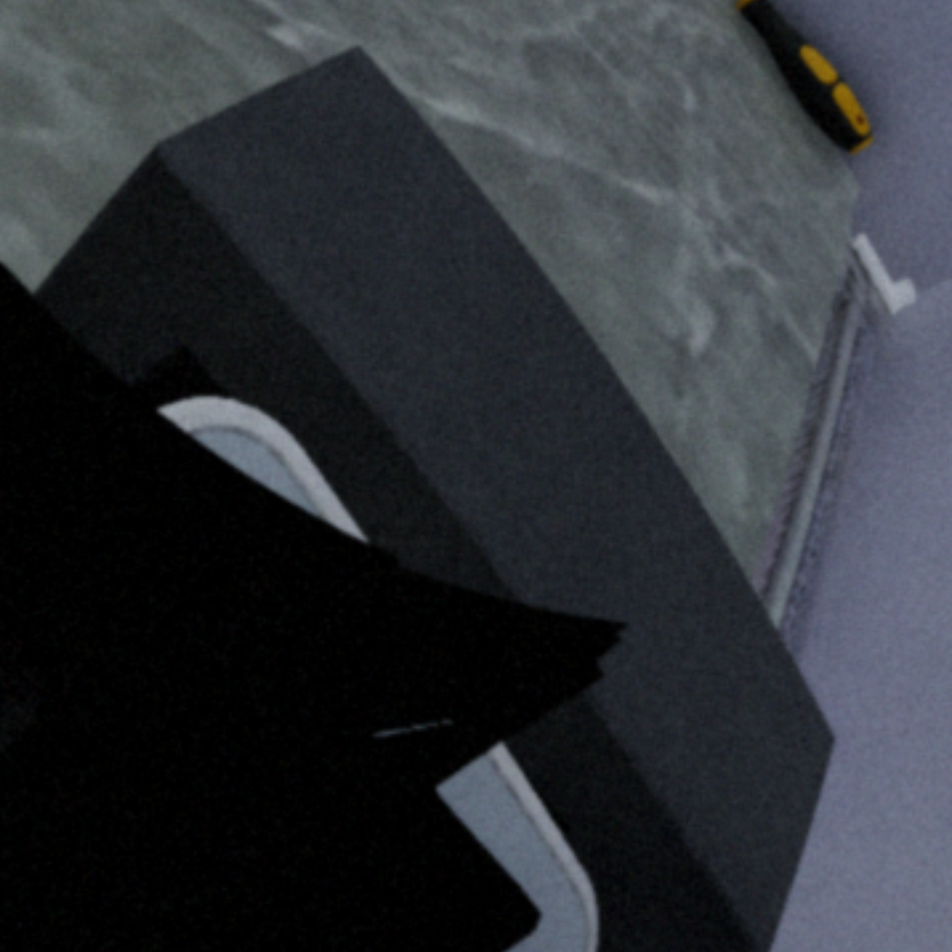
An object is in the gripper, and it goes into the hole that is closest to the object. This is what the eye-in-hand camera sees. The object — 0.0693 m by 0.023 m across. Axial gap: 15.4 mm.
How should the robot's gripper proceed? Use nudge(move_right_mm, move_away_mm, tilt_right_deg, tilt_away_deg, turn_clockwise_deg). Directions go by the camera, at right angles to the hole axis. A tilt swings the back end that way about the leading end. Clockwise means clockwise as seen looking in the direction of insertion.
nudge(-8.0, 18.6, -1, -7, -10)
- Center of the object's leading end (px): [377, 687]
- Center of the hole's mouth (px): [323, 628]
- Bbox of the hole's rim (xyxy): [70, 333, 571, 849]
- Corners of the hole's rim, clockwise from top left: [70, 430], [174, 333], [571, 832], [428, 849]
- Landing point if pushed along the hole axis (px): [450, 585]
